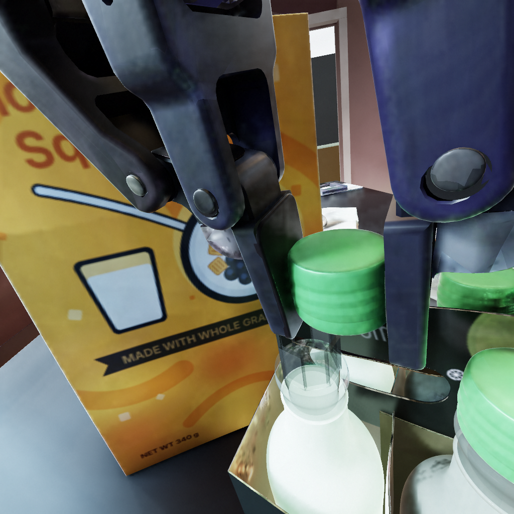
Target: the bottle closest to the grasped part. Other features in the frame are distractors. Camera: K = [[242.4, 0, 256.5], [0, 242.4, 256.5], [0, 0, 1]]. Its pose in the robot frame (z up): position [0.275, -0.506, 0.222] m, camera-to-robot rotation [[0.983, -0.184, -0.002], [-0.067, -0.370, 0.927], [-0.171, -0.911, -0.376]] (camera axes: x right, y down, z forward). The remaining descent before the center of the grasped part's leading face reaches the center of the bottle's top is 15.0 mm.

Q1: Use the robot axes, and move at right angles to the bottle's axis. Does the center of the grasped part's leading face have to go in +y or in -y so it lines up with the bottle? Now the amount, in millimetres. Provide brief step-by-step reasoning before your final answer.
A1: Move right ≈ -11.0 mm, along [0.97, -0.26, 0.00]
Move away from the camera ≈ 5.3 mm, along [0.26, 0.97, 0.00]
y: -11.0 × -0.26 + 5.3 × 0.97 = 8.0 mm
=> +y, 8.0 mm

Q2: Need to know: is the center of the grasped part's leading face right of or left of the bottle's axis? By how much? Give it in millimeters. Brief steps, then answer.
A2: Lower end at (341, 303), bottle at (306, 333)
Gap along the axis ≈ 15.0 mm
Pushed straight on, it lands at (343, 345)
Its miss has a component of 36.1 px right
Scale that way ≈ 3.28 px/mm
Offset = 36.1 / 3.28 = 11.0 mm
=> Right, 11.0 mm

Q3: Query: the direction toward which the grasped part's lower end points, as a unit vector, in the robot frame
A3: [0.05, 0.06, -1.00]

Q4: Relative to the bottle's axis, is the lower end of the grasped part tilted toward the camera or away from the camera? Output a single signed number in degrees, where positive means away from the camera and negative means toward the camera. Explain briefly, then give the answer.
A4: If it were straight, the grasped part would be seen about 55° from end-on
It's seen about 51° from end-on
Its tail end leans 55 - 51 = 4° toward the camera, so its lower end points away from the camera
=> 4

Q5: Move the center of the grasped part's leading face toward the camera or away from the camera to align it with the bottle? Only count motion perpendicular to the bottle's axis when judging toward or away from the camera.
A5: Away

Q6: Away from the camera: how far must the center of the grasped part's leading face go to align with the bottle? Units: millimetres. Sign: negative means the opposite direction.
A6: 5.3

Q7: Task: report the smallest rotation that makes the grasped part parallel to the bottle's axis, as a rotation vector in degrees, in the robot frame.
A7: [-4, 3, 0]

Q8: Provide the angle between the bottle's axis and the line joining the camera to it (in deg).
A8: 49°
